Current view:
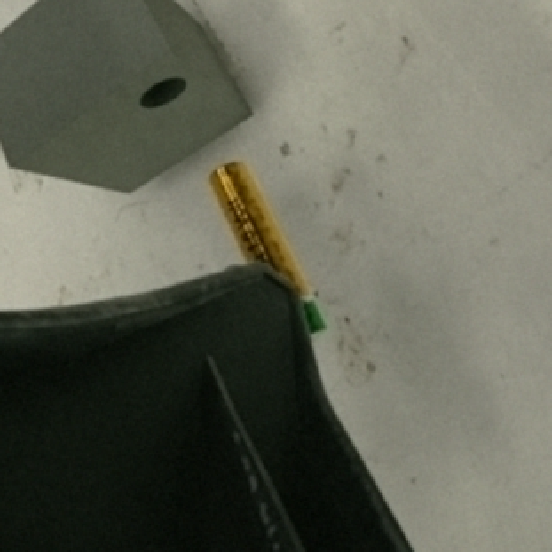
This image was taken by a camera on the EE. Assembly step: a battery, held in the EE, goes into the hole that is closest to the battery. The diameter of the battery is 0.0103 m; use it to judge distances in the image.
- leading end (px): [227, 173]
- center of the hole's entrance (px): [163, 93]
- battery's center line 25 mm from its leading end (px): [272, 266]
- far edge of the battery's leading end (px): [231, 181]
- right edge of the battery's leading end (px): [246, 163]
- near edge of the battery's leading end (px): [222, 163]
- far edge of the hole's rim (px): [168, 102]
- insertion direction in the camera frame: [-0.43, -0.87, 0.22]
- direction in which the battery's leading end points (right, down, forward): [-0.37, -0.85, 0.38]
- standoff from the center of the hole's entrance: 2.76 cm
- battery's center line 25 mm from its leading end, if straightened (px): [276, 268]
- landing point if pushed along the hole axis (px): [177, 79]
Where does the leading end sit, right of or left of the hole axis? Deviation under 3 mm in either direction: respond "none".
right
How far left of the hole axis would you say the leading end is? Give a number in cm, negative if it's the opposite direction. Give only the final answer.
-0.47
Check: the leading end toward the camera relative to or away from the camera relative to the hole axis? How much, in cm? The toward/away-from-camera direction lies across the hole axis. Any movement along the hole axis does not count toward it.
toward, 0.34 cm
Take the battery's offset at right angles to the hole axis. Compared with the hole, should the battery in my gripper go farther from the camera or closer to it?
It should go farther from the camera.
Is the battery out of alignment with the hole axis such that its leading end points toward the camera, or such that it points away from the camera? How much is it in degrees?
away, 10 degrees
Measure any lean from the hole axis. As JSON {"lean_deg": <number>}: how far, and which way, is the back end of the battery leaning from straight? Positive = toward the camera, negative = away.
{"lean_deg": 10}
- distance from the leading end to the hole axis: 0.58 cm
